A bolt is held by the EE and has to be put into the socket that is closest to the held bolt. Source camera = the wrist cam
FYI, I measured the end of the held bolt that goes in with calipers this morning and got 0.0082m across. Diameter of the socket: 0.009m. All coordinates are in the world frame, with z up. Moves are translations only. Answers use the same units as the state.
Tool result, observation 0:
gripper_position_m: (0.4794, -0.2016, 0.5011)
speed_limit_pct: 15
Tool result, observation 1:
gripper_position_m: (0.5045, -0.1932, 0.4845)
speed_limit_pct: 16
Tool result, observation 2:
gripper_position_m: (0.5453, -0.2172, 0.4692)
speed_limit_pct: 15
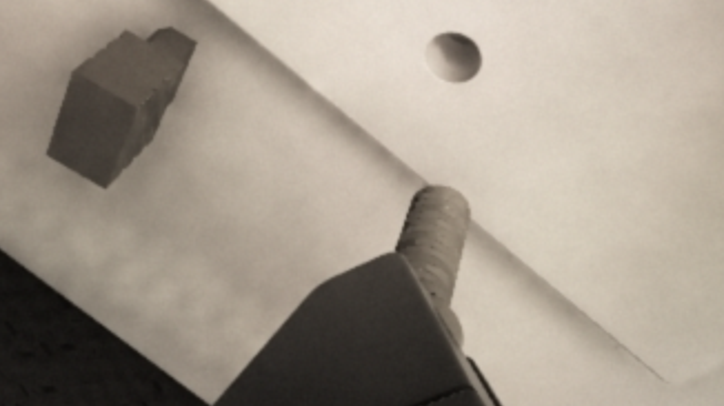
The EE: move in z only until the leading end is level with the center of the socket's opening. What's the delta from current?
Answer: (0.0000, 0.0000, -0.0252)
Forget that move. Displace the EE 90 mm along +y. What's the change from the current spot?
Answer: (0.0000, 0.0900, 0.0000)
